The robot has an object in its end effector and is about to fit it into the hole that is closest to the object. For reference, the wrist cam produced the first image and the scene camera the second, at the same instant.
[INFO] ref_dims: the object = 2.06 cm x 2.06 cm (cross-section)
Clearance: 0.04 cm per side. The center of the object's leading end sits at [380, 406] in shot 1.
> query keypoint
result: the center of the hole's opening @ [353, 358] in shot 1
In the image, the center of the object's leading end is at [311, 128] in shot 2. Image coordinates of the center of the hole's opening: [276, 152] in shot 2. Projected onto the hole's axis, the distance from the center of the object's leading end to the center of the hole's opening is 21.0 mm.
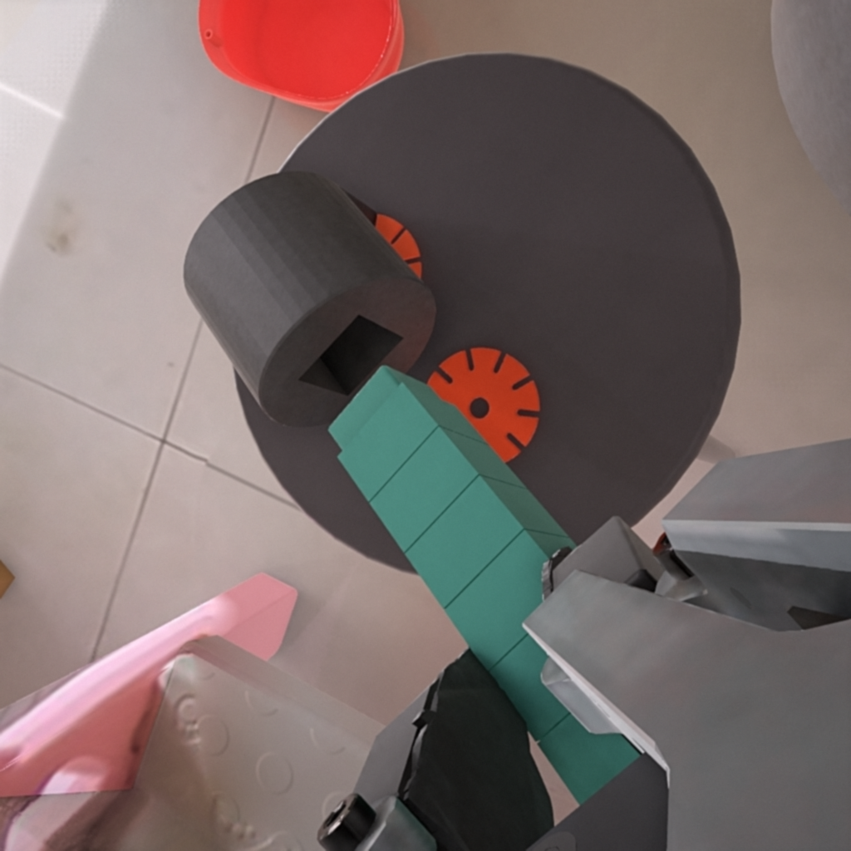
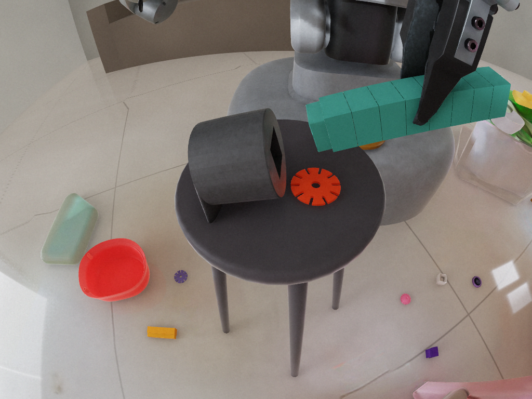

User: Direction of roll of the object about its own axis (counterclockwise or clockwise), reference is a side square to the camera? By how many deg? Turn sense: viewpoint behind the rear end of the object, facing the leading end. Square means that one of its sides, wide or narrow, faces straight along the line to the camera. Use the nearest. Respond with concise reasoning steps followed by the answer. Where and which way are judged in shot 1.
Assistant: Across its leading end, its midline runs from [353, 437] to [407, 375]
Square to the camera, that would run from [346, 433] to [414, 380]
So it's rolled about 19° counterclockwise
Answer: 19° counterclockwise
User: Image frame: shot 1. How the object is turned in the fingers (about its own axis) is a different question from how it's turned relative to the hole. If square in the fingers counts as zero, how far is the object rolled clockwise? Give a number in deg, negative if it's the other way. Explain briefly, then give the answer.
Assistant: Across its leading end, its midline runs from [353, 437] to [407, 375]
Square in the fingers, that would run from [350, 436] to [410, 376]
So it's rolled about 7° counterclockwise
Answer: -7
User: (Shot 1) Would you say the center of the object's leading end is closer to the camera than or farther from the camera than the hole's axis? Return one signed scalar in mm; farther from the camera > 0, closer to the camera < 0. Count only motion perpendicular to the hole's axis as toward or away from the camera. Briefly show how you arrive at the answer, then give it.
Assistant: Shot 1: leading end at [380, 406], hole at [353, 358]
Shot 2: leading end at [311, 128], hole at [276, 152]
Let g be the gap along the axis, d the offset away from shot 1's camera, and s the offset to the right in shot 1
s ≈ -1.8 mm
In shot 1 it looks 11.9 mm out along the axis: 0.85 g + 0.52 d = 11.9
In shot 2 it looks -10.1 mm across the axis (down is positive): 0.94 d - 0.35 s = -10.1
Solving: g = 21.0 mm, d = -11.4 mm
Answer: -11.4
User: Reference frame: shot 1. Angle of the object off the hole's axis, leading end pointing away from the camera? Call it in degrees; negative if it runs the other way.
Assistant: 7
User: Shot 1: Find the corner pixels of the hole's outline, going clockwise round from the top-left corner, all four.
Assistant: [358, 314], [404, 337], [347, 396], [297, 379]
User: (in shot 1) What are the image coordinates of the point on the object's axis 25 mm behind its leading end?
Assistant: [444, 488]
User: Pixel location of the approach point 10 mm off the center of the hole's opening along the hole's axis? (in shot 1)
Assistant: [375, 386]
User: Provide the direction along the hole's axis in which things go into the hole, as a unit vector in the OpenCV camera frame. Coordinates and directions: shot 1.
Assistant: [-0.56, -0.72, 0.40]
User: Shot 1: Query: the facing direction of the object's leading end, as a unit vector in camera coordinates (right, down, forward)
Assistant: [-0.54, -0.66, 0.52]
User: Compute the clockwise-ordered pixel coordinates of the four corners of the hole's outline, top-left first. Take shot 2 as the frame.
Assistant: [273, 125], [282, 154], [280, 180], [270, 149]
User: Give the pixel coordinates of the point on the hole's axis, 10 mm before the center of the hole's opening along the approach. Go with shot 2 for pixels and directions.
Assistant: [294, 150]
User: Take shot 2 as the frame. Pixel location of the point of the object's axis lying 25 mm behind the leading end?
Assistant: [359, 116]
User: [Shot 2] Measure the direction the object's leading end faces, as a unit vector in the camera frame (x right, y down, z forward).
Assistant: [-0.93, 0.21, 0.31]
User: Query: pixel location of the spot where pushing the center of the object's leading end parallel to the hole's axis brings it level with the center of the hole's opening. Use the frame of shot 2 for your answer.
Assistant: [271, 133]
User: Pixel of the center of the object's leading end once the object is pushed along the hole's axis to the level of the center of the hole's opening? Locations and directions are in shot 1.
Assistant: [330, 341]
